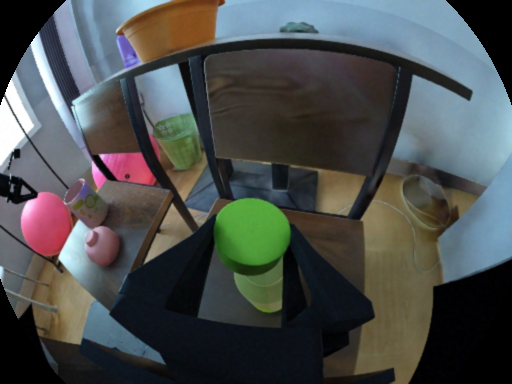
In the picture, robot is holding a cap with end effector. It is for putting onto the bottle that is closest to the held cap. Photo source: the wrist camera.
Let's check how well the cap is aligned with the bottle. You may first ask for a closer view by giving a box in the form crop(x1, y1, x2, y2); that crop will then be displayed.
crop(190, 170, 320, 300)
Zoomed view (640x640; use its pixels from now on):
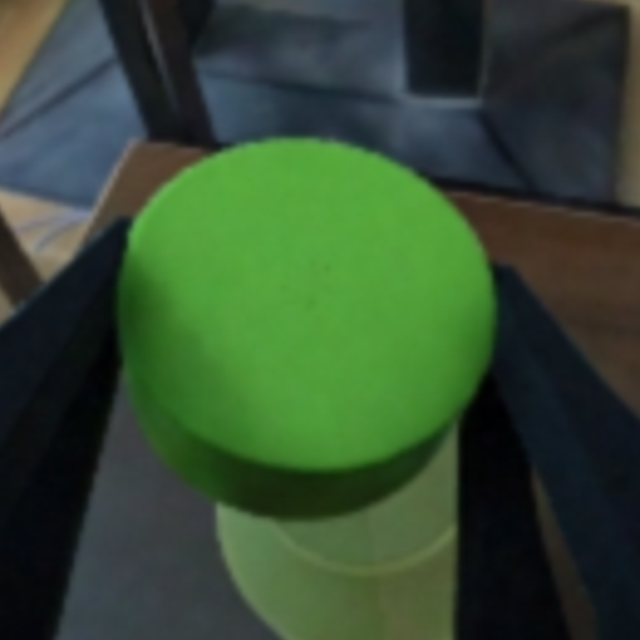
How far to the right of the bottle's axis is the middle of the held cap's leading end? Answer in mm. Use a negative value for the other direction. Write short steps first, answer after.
Leading end at (294, 361), bottle at (364, 454)
Gap along the axis ≈ 40.2 mm
Pushed straight on, it lands at (322, 449)
Its miss has a component of 39.9 px left
Scale that way ≈ 5.54 px/mm
Offset = 39.9 / 5.54 = 7.2 mm
=> -7.2
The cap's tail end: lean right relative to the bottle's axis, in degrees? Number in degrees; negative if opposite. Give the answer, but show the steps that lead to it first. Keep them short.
Leading end at (294, 361)
20 mm back along its center line: (308, 293)
If it were straight, that would be at (274, 296)
The difference has a component of 33.7 px right
At about 8.04 px/mm, that's 33.7 / 8.04 = 4.2 mm
Its tail end leans asin(4.2 / 20) = 12° that way, so its leading end points left
=> 12
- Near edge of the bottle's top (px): (393, 561)
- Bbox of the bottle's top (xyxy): [251, 351, 480, 564]
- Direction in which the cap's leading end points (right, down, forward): [-0.11, 0.66, 0.75]
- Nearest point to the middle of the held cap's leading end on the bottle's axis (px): (348, 367)
